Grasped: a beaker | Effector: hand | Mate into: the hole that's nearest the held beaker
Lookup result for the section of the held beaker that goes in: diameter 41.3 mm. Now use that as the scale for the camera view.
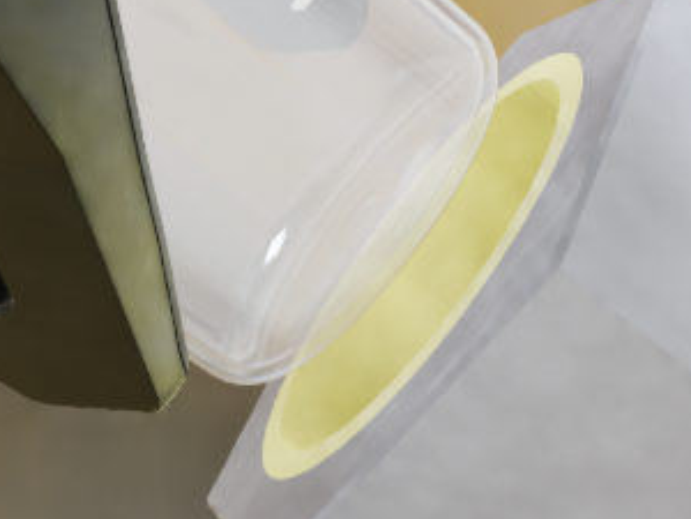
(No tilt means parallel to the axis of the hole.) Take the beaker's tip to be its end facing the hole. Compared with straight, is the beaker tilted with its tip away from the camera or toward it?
It's tilted with its tip away from the camera.
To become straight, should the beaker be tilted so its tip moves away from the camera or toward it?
It should be tilted so its tip moves toward the camera.
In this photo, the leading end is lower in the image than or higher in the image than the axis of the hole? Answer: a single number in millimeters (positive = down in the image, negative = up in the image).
-1
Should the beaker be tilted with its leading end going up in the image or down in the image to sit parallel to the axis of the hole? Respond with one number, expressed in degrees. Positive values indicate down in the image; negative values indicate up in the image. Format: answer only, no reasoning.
-1
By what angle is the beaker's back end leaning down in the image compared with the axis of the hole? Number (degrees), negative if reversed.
-1
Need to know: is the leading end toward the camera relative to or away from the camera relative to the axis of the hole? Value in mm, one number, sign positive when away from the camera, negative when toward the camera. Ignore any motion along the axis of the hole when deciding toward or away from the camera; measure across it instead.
0
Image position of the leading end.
(375, 225)
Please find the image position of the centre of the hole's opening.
(412, 261)
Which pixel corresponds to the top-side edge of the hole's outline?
(545, 78)
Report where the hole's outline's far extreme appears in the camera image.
(377, 234)
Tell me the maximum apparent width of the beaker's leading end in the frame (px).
405
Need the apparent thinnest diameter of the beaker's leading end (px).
99
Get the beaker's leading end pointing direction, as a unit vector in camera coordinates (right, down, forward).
[0.73, 0.54, 0.43]
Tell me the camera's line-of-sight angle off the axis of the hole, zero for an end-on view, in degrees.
77
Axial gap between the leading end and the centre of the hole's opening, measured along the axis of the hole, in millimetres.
5 mm
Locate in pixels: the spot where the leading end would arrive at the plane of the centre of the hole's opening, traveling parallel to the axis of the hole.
(417, 256)
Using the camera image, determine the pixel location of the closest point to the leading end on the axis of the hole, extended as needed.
(371, 231)
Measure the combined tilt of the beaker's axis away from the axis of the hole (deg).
3
